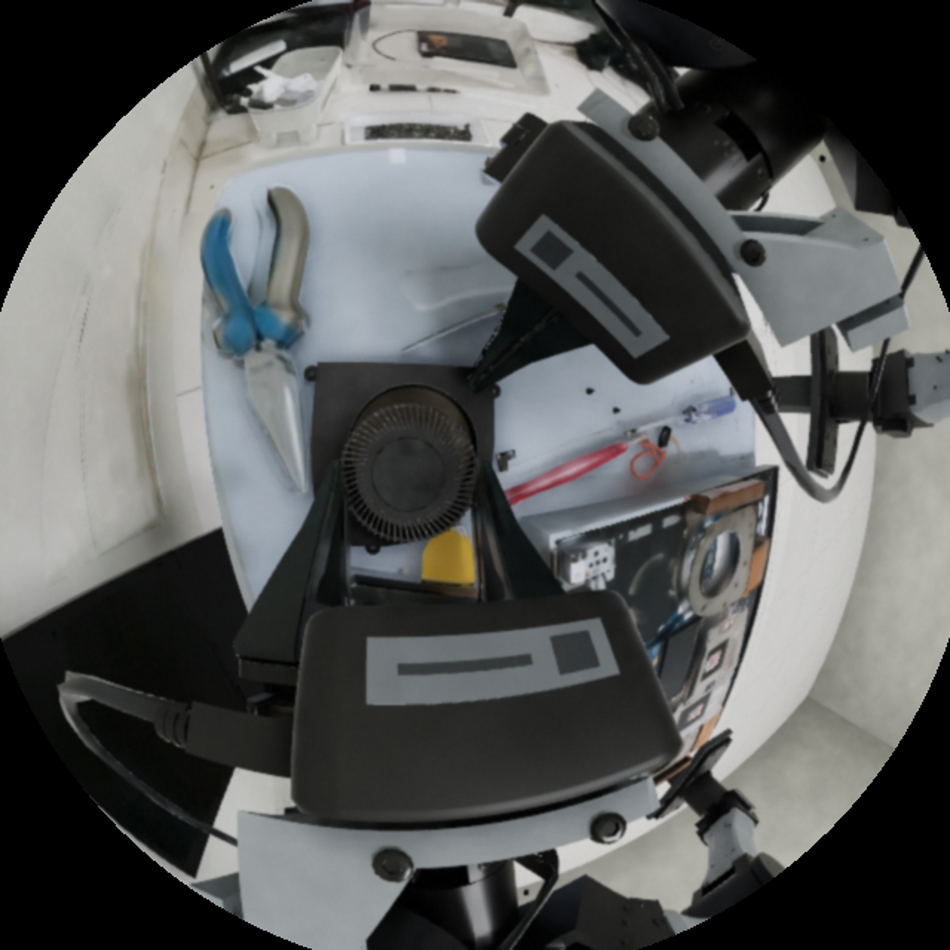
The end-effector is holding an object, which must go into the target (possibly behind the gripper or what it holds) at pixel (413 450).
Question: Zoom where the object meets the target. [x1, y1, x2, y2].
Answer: [260, 350, 560, 650]
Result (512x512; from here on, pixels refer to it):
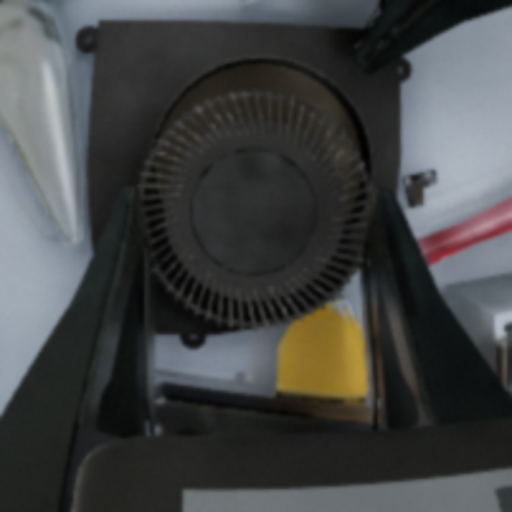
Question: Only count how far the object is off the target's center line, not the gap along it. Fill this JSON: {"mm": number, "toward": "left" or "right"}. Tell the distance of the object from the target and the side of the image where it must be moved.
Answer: {"mm": 4, "toward": "right"}
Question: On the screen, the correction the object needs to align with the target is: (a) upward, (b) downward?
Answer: (a) upward
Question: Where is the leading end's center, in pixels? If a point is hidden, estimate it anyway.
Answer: (254, 210)
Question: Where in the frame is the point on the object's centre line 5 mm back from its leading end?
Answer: (253, 212)
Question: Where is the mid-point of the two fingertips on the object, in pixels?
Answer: (253, 205)
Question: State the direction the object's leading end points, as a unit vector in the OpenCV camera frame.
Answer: [-0.15, -0.09, 0.98]
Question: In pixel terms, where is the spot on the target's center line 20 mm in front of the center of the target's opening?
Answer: (270, 175)
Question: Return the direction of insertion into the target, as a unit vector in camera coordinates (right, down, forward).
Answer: [-0.26, -0.14, 0.96]
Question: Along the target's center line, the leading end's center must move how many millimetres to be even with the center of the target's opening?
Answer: Can't tell exactly when looking along the axis: about 9 to 26 mm. A look from the side would help.
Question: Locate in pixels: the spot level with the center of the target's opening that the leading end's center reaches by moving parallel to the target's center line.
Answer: (250, 204)
